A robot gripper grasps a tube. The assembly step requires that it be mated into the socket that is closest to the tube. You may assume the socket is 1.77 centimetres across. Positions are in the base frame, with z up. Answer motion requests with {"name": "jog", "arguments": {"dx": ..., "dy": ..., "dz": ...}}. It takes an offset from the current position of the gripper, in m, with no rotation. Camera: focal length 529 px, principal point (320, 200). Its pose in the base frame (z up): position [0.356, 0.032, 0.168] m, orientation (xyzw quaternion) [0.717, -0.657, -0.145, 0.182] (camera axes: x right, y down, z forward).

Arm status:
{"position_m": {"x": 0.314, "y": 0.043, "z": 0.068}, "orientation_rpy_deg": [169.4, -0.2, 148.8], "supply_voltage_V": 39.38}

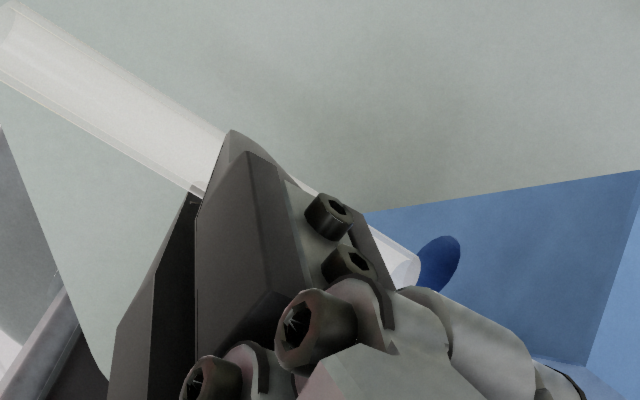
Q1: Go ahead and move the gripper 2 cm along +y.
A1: {"name": "jog", "arguments": {"dx": 0.000, "dy": 0.020, "dz": 0.000}}
